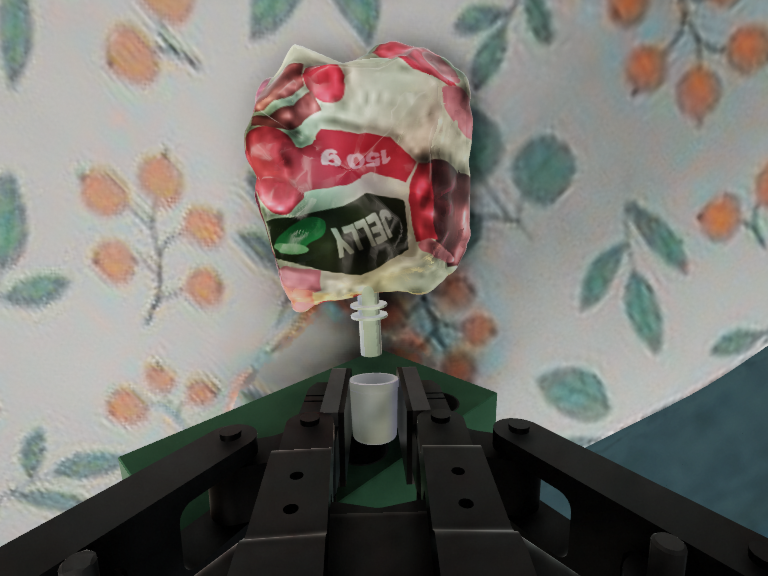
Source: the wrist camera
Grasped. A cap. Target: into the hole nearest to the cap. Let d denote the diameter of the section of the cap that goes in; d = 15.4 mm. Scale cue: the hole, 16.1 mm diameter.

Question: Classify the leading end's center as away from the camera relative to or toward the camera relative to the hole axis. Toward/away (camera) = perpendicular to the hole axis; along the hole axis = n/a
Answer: Away

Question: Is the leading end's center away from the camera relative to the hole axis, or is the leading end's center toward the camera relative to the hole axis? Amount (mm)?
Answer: Away, 1.6 mm

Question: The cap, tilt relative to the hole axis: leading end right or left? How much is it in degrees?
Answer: Left, 1°

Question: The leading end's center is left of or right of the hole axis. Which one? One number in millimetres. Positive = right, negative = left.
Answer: 4.3

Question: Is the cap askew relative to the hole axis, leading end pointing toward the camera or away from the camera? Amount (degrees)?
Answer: Toward, 13°

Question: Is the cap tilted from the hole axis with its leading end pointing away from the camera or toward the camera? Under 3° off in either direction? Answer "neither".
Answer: Toward
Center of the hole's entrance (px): (362, 448)
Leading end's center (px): (375, 438)
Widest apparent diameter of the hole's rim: 49 px
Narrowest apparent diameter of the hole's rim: 30 px
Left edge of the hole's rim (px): (337, 449)
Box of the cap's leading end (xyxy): [353, 430, 396, 446]
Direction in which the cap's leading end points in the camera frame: [0.02, 1.00, 0.04]
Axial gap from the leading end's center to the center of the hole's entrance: 2.7 mm
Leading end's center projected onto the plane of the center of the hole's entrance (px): (375, 445)
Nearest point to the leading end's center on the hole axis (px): (362, 441)
